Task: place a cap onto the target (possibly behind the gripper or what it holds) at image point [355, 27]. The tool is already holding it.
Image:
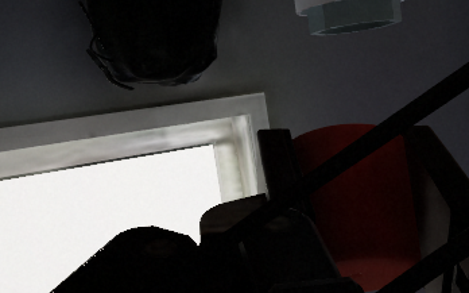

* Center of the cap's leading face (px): x=341, y=152
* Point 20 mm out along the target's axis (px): x=367, y=124
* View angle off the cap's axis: 65°
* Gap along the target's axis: 25.1 mm
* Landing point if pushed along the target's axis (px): x=326, y=32
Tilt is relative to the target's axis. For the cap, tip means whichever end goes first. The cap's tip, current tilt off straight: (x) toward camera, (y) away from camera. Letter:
y
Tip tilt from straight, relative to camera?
28° away from the camera.
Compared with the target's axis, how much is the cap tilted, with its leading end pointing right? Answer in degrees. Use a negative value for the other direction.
0
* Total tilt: 28°
